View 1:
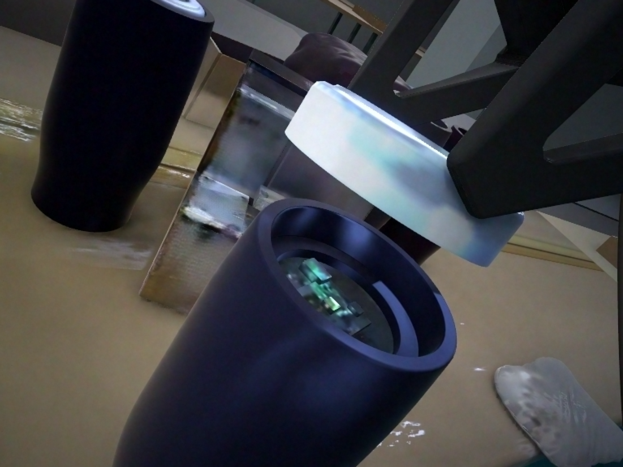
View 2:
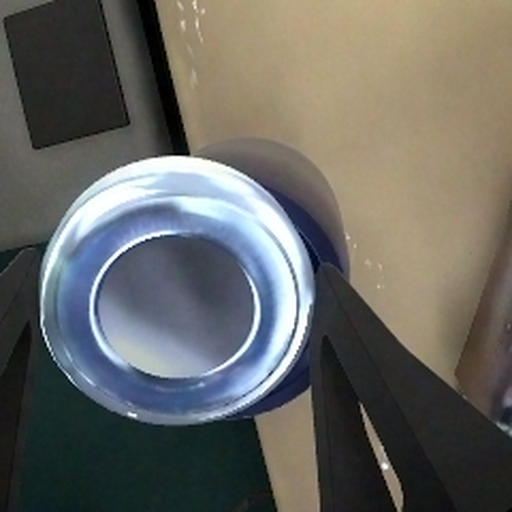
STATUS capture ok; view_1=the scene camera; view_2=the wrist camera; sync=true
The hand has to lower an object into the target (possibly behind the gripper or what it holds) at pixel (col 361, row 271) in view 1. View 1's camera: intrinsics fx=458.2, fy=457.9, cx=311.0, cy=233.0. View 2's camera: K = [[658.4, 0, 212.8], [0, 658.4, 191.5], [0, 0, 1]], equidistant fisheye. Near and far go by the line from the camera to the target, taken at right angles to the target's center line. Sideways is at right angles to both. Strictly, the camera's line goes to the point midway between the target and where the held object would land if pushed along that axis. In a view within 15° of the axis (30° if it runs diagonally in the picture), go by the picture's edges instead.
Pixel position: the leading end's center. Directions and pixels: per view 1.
(386,194)
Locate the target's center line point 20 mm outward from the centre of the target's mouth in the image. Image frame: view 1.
(399,223)
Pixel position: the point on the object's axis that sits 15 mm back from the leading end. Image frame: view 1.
(421,143)
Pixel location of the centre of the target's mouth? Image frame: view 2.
(216,305)
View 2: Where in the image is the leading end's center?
(176,284)
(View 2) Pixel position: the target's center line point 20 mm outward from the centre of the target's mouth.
(206,330)
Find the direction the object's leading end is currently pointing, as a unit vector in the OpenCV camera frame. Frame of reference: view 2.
[-0.06, -0.25, 0.97]
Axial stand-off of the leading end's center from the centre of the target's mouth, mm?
28.9 mm
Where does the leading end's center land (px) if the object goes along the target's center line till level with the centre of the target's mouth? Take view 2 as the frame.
(196,254)
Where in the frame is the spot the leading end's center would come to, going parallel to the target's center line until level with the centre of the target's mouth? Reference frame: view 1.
(327,273)
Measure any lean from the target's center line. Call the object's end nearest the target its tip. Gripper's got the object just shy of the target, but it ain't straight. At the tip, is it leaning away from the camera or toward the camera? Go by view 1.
Toward
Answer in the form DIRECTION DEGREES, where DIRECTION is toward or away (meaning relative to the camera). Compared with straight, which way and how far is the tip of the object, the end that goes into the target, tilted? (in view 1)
toward 12
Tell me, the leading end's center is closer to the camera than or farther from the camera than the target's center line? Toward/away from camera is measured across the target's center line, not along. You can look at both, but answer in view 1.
Closer
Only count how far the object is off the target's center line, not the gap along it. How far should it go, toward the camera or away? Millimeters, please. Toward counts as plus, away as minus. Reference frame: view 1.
-13.4 mm
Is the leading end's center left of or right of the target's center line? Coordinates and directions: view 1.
Left
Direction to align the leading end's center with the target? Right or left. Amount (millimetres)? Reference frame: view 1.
Right, 7.5 mm
